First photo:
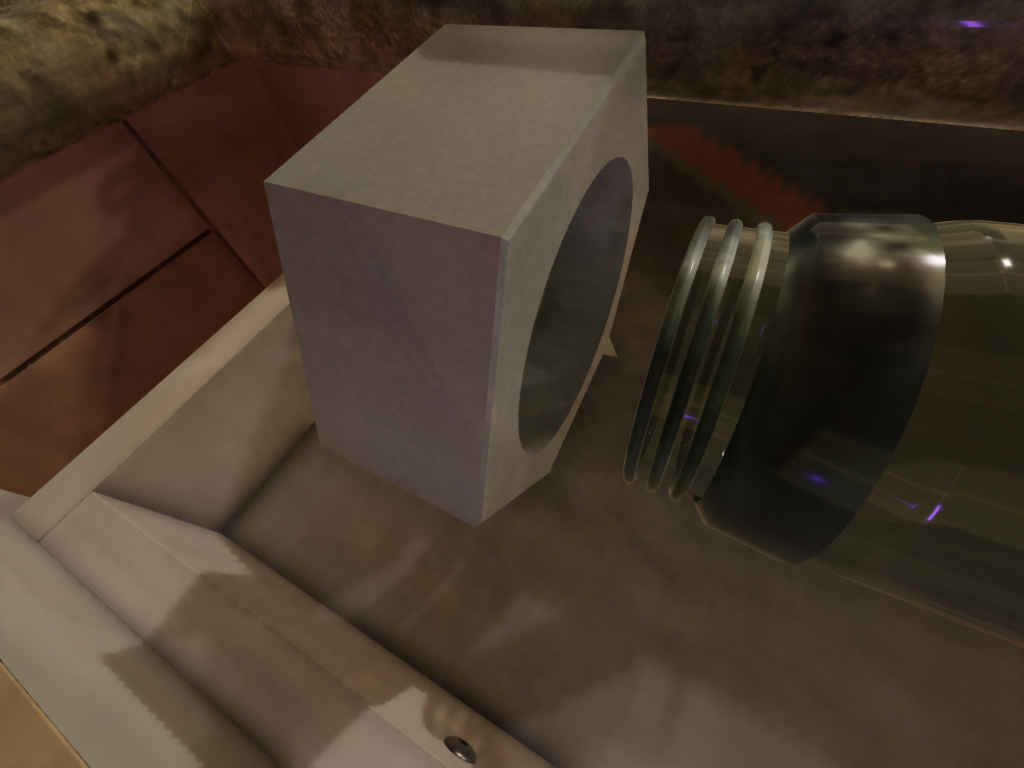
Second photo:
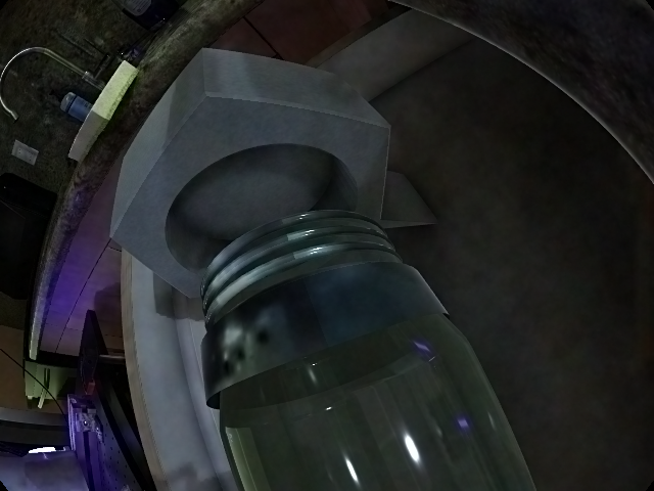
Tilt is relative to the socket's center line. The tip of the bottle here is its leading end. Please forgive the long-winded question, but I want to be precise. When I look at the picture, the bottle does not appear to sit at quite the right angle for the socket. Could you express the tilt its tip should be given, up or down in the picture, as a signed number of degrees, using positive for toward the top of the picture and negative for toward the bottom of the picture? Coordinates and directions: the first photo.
+3°

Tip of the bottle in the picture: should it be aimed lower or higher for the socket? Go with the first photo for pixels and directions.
higher

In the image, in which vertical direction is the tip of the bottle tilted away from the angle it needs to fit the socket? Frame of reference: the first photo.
Down

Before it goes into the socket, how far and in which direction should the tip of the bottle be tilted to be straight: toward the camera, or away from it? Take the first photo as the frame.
3° toward the camera

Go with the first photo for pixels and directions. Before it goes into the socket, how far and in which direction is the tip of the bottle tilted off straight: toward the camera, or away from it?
3° away from the camera

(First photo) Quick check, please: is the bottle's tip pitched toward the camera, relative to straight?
No

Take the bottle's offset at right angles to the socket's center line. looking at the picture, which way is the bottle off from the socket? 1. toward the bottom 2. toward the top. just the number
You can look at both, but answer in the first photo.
1

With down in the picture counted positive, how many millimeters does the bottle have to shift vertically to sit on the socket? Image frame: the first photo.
-2.7 mm

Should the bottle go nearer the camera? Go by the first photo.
Yes

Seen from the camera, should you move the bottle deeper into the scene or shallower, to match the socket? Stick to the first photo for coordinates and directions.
Shallower
